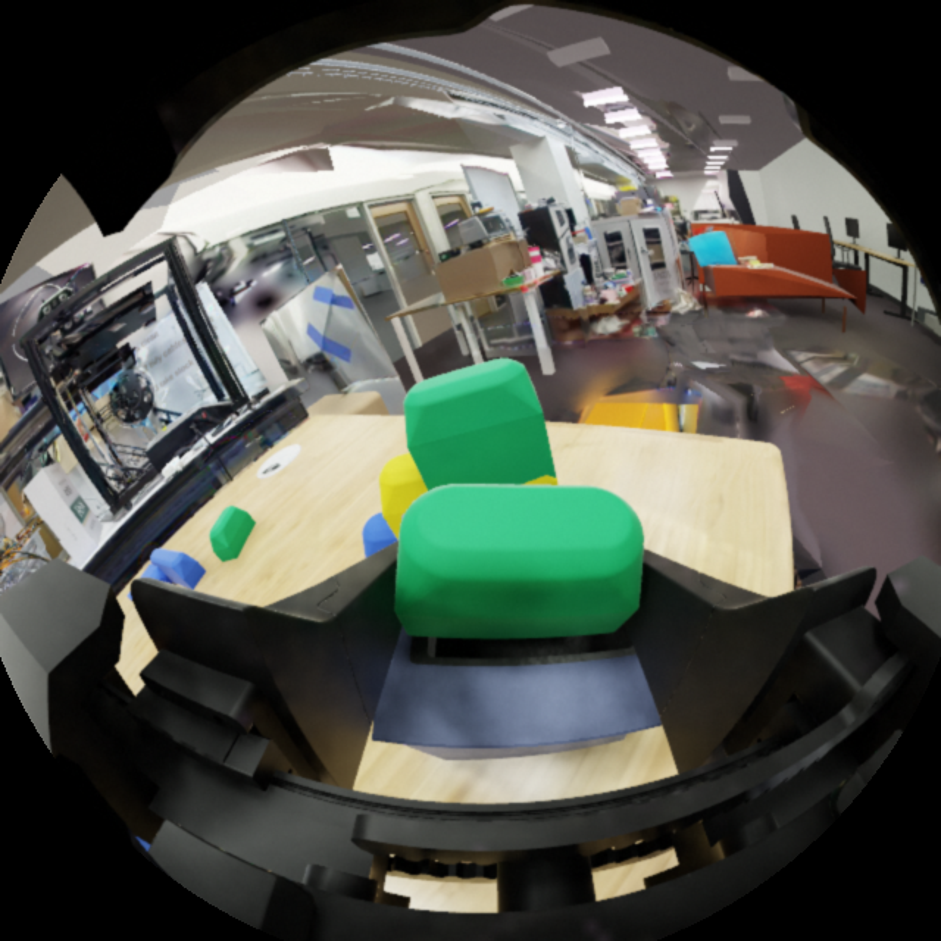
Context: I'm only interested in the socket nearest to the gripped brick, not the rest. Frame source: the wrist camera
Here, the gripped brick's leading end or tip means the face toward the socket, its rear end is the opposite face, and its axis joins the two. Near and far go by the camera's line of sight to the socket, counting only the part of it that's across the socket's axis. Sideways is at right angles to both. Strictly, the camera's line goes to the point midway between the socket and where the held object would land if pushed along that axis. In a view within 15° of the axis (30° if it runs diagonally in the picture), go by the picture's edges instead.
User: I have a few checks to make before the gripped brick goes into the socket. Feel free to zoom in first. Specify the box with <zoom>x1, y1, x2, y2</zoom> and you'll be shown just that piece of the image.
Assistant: <zoom>250, 280, 730, 760</zoom>
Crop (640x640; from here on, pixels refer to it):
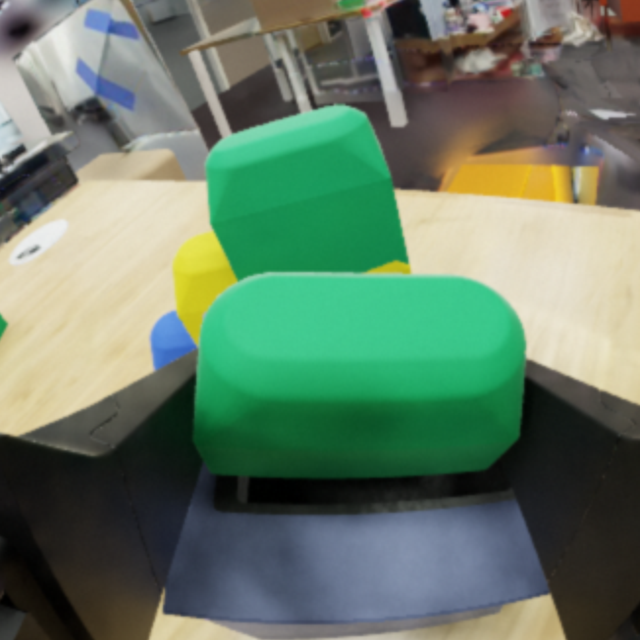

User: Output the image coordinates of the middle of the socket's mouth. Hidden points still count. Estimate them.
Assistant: x=377, y=438

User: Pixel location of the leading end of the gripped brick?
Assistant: x=350, y=415

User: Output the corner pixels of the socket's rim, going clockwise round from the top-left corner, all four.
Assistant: x=246, y=379, x=489, y=376, x=514, y=489, x=236, y=502

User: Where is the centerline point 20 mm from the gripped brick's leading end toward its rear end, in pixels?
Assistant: x=360, y=374

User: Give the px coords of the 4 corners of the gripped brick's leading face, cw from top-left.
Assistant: x=222, y=356, x=467, y=356, x=489, y=469, x=208, y=474

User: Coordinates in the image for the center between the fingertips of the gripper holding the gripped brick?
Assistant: x=343, y=370

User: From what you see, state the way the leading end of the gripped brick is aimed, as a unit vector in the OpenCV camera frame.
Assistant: [0.01, 0.70, 0.72]

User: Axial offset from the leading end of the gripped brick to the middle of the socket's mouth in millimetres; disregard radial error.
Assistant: 4 mm

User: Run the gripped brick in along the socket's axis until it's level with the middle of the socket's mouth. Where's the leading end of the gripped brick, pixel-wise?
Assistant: x=349, y=421

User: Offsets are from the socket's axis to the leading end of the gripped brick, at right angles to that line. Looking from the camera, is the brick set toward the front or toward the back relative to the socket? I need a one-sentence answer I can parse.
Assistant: It is set toward the back.

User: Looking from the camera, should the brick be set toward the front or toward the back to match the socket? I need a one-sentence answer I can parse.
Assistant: It should be set toward the front.

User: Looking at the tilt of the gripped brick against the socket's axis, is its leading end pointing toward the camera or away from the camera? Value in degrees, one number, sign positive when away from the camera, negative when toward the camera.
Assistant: 1
